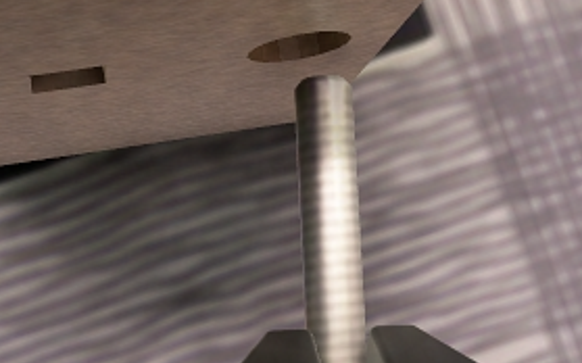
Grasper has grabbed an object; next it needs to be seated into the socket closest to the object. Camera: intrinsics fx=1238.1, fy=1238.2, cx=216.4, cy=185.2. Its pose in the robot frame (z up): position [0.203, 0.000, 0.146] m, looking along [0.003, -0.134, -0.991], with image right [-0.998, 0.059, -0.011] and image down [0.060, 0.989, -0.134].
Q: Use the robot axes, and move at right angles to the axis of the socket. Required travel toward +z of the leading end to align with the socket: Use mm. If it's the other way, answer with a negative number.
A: 4.9

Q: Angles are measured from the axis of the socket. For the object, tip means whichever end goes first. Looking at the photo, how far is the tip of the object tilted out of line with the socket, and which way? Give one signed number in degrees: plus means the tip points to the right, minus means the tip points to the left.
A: 7.3°

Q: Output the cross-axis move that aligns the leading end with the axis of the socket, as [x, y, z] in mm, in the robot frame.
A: [2.1, 0.2, 4.9]

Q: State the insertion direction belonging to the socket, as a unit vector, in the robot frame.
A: [0.11, -0.99, 0.00]

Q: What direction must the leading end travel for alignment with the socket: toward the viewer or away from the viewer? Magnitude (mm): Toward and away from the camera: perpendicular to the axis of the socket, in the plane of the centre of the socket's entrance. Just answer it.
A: 5.1 mm toward

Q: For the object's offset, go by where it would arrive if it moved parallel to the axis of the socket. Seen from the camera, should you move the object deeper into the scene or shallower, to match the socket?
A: Shallower

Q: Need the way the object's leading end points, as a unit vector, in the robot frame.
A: [-0.02, -1.00, -0.01]

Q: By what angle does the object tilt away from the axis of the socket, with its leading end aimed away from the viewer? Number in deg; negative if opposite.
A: 1.2

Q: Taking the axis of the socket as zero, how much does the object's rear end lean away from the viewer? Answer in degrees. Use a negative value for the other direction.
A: -1.2

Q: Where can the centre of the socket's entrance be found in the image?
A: (299, 47)

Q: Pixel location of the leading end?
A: (322, 80)

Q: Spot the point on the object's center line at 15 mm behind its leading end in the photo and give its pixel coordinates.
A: (330, 236)

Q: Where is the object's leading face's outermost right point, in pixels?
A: (351, 78)

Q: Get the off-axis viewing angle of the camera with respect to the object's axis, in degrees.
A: 77.2

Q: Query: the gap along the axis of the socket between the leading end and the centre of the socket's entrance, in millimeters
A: 2.4

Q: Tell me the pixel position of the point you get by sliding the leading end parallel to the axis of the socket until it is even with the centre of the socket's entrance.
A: (318, 56)

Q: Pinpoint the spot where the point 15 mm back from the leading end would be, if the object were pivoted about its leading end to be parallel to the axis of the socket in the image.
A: (350, 234)
